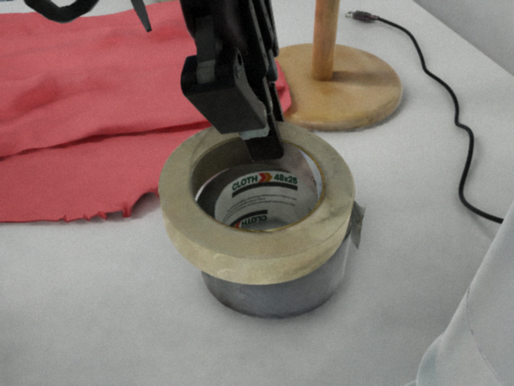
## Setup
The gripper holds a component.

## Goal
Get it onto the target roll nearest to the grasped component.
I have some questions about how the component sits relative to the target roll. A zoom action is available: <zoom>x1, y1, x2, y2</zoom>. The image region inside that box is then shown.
<zoom>80, 66, 400, 386</zoom>
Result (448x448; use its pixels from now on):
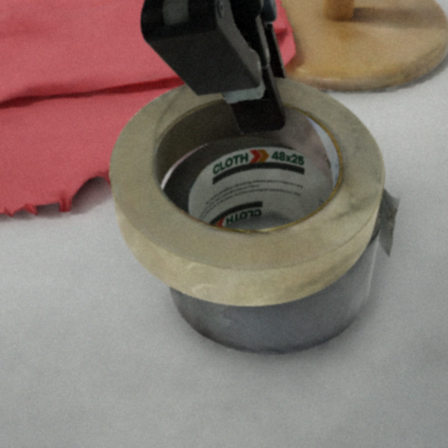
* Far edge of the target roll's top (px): [269, 128]
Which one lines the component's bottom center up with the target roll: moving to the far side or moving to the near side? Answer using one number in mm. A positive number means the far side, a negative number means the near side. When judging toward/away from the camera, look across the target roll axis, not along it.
5
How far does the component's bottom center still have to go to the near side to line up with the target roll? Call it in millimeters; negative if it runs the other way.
-5
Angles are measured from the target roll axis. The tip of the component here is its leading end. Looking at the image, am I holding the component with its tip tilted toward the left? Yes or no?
Yes
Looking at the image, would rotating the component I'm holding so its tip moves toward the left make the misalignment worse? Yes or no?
Yes
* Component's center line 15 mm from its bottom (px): [247, 174]
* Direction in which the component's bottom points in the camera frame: [-0.04, 0.68, 0.73]
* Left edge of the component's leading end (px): [116, 192]
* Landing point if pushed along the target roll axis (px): [246, 205]
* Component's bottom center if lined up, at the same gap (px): [270, 189]
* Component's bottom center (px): [246, 197]
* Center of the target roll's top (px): [270, 198]
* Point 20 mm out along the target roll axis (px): [270, 165]
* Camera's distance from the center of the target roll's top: 32.1 cm
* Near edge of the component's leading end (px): [243, 307]
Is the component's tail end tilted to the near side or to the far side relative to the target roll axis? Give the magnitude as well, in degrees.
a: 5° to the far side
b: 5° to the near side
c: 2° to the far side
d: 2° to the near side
b
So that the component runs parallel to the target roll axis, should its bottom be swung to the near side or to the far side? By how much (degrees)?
Near side, 5°
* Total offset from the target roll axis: 12 mm
